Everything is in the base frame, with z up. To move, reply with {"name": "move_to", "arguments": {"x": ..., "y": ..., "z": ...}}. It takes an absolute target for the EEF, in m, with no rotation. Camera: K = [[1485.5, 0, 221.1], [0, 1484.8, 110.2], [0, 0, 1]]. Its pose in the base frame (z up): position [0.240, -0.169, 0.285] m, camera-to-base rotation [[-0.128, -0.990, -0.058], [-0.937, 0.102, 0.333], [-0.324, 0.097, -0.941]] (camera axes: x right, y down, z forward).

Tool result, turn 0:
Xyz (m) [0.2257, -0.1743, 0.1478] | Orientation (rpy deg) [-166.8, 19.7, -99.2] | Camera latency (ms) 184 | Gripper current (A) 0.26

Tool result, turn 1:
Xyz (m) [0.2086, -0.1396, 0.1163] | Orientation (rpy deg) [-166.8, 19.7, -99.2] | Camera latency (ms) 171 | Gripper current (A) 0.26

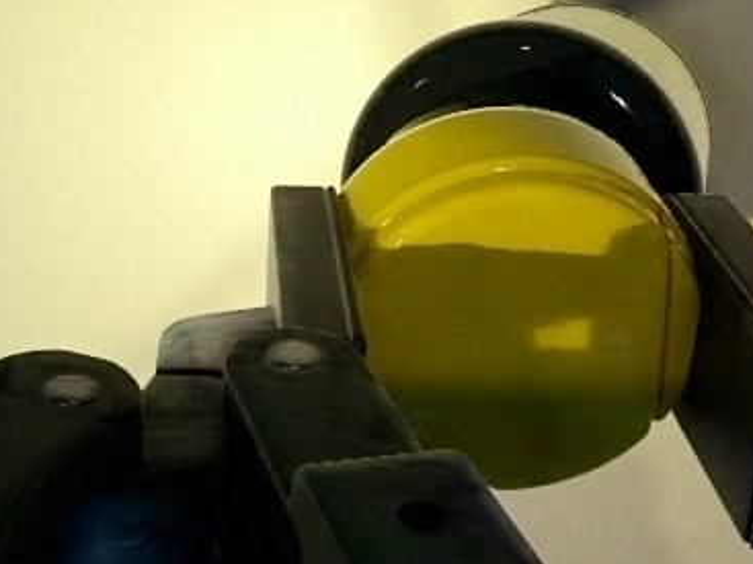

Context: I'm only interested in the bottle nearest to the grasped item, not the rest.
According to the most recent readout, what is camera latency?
171 ms
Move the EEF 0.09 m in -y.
{"name": "move_to", "arguments": {"x": 0.2086, "y": -0.2296, "z": 0.1163}}
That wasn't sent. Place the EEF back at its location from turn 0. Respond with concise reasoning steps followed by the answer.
Now at [0.2086, -0.1396, 0.1163]
Move by [0.0171, -0.0347, 0.0315]
x: 0.2086 + 0.0171 = 0.2257
y: -0.1396 - 0.0347 = -0.1743
z: 0.1163 + 0.0315 = 0.1478
Final answer: {"name": "move_to", "arguments": {"x": 0.2257, "y": -0.1743, "z": 0.1478}}
